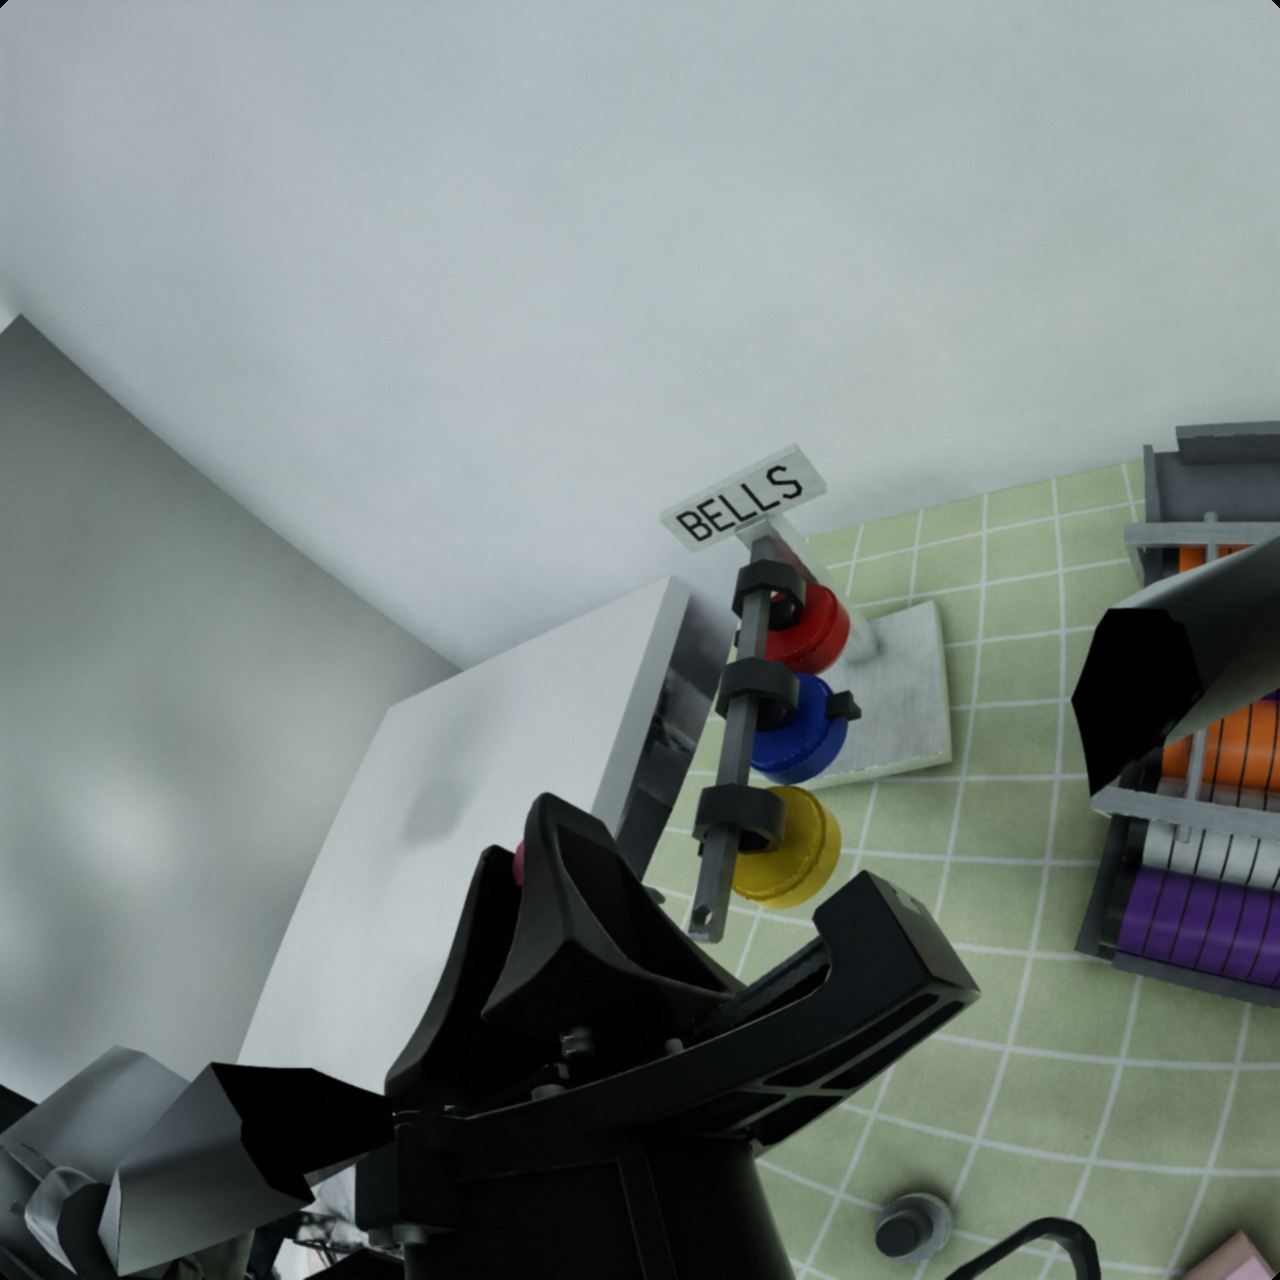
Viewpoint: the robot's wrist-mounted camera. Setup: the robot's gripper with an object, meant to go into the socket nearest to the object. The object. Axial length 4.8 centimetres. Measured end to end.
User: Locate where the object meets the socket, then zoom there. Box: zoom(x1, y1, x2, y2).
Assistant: zoom(630, 870, 730, 970)
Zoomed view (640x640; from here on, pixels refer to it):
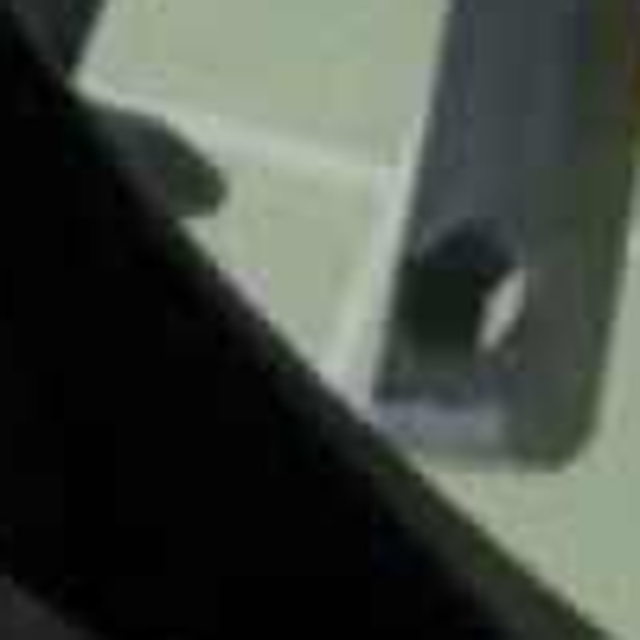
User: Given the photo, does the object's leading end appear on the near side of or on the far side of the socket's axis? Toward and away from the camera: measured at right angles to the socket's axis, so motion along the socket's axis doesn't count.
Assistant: Far side
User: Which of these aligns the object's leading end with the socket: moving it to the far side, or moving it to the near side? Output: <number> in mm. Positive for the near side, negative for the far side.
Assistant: +2.4
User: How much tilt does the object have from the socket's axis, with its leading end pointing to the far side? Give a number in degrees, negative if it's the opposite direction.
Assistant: -2
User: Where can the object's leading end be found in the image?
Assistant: (214, 193)
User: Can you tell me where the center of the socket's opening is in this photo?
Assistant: (460, 289)
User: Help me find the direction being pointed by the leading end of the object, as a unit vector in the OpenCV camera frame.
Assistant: [0.72, 0.46, 0.51]
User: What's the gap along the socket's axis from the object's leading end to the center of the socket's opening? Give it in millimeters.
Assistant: 15.8 mm
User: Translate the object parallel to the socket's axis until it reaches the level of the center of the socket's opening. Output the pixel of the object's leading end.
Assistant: (420, 285)
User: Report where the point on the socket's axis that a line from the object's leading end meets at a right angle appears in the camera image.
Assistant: (254, 198)
